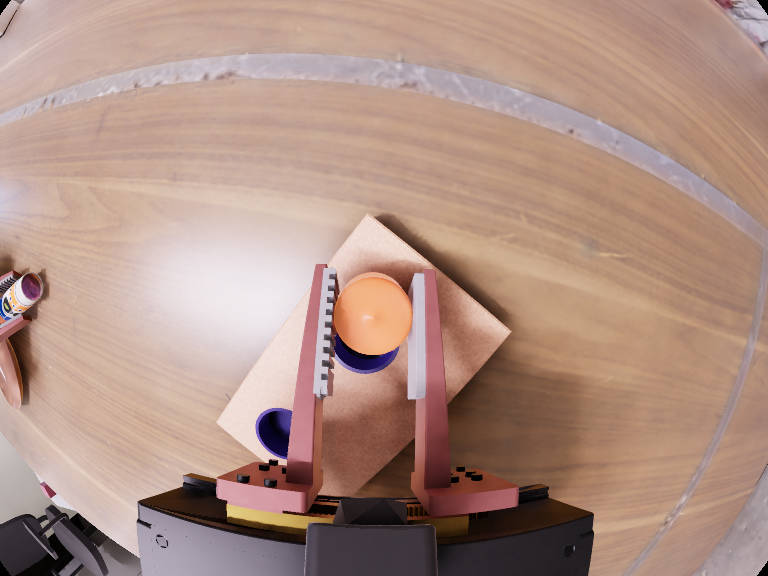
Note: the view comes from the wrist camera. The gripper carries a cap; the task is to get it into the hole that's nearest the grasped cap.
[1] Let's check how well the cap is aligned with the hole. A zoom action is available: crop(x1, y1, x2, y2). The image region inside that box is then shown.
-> crop(260, 180, 500, 420)
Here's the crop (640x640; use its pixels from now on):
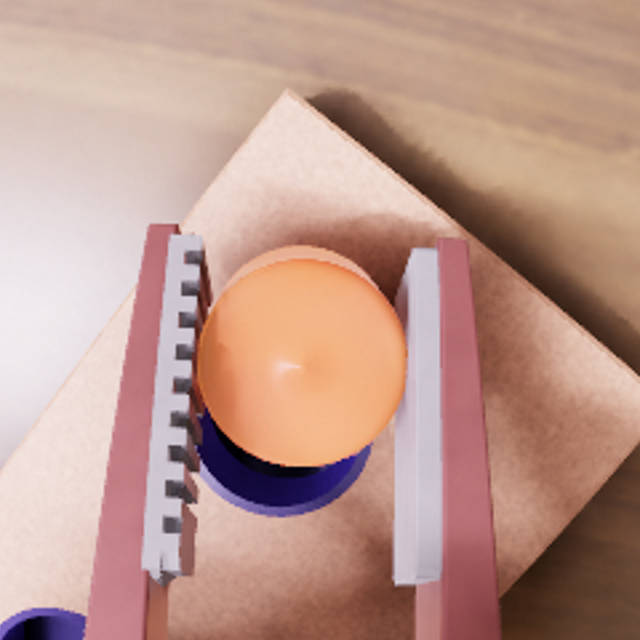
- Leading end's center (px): (300, 335)
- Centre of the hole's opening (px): (276, 426)
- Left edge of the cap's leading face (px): (211, 336)
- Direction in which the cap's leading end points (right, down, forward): [-0.04, -0.10, 0.99]
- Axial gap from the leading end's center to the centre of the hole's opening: 5 mm
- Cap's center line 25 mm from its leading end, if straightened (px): (283, 367)
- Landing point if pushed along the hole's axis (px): (303, 330)
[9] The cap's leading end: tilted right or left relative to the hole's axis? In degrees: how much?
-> Left, 5°
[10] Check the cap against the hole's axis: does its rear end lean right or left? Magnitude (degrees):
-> Right, 5°
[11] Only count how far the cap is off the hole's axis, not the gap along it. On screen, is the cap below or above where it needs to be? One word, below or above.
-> above
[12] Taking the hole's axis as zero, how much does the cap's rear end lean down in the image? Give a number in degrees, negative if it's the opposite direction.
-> 0
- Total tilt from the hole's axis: 5°
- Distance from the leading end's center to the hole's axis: 16 mm
